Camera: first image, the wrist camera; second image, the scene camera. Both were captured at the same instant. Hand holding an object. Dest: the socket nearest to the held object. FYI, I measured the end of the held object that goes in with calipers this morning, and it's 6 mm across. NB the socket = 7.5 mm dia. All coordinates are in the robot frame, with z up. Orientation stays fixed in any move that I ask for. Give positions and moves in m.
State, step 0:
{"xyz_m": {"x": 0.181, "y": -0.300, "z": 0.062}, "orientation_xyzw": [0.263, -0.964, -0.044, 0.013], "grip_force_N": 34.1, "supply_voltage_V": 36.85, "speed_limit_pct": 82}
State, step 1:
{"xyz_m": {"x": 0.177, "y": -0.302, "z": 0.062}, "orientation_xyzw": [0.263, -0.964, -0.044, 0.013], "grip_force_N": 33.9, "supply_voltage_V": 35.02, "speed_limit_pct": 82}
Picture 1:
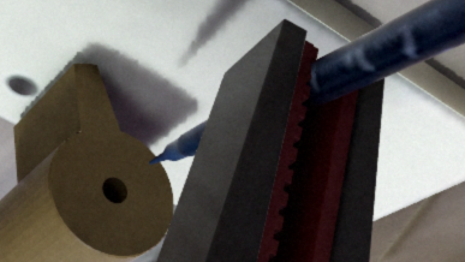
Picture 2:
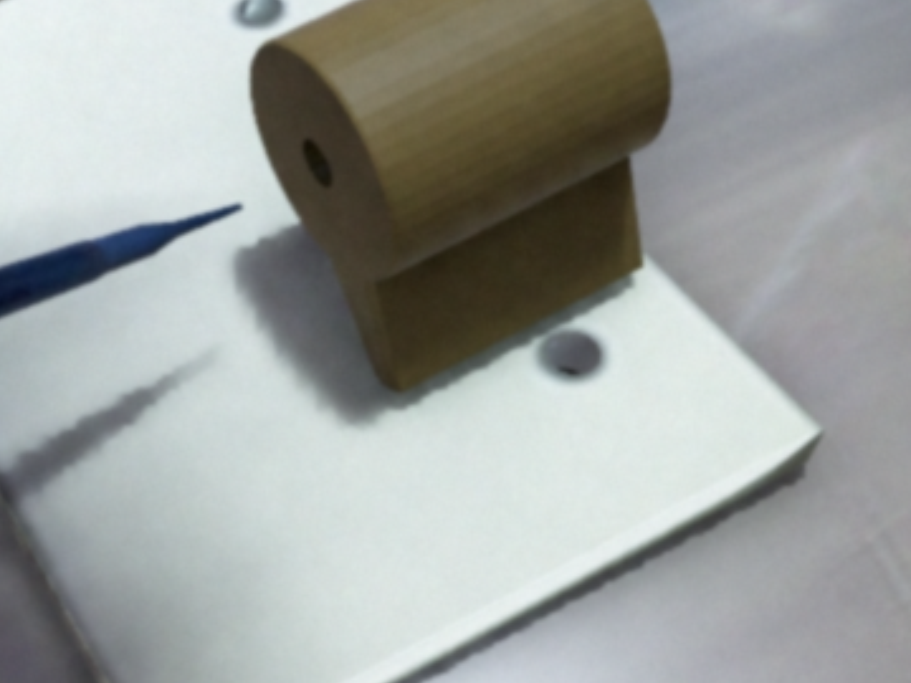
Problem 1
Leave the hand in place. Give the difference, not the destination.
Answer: {"x": 0.000, "y": 0.000, "z": 0.000}
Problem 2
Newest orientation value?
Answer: [0.263, -0.964, -0.044, 0.013]
